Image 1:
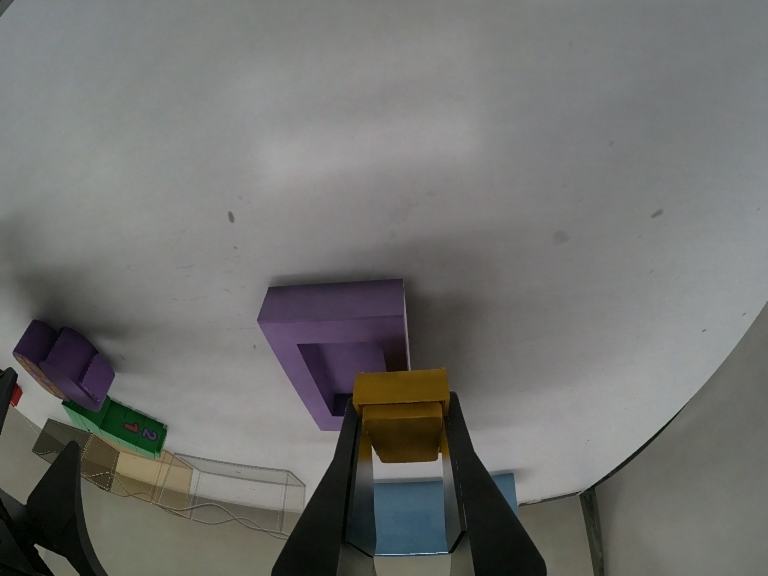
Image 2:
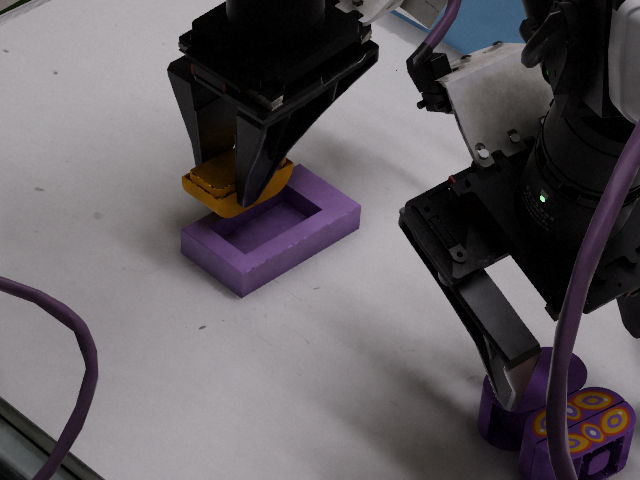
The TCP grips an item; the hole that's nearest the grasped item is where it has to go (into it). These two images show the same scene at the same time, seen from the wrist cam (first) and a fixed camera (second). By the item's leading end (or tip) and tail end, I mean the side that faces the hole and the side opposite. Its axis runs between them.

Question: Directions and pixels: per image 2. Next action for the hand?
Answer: Tilt the item's tail end 2° toward the camera, pivoting on its leading end. Move the item 19 mm right and 15 mm toward the camera. Then guide it straight in.
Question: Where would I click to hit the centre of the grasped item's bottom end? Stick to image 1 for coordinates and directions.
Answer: (405, 392)
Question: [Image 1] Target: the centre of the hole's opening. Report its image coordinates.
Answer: (352, 386)
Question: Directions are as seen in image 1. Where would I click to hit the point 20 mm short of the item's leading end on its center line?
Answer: (406, 435)
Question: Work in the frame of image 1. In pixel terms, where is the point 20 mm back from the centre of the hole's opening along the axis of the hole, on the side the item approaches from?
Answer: (348, 426)
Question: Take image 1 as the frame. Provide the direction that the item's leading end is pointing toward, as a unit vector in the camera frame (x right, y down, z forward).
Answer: [0.01, -0.72, 0.69]
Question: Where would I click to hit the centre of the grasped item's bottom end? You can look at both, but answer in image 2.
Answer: (236, 194)
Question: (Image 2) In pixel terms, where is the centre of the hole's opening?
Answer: (265, 218)
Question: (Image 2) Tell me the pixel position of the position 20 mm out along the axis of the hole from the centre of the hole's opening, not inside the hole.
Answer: (267, 192)
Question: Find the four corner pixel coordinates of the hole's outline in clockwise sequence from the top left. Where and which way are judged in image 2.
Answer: (207, 227), (285, 183), (322, 209), (245, 254)
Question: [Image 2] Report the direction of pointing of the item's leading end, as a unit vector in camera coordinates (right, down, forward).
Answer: [-0.09, 0.79, 0.61]
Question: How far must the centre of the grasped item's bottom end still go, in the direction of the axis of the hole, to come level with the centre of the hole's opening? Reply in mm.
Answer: 5 mm
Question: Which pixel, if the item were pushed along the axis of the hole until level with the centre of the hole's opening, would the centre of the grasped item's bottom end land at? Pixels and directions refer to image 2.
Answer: (236, 201)
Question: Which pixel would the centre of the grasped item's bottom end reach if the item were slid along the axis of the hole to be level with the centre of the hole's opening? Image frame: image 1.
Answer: (405, 381)
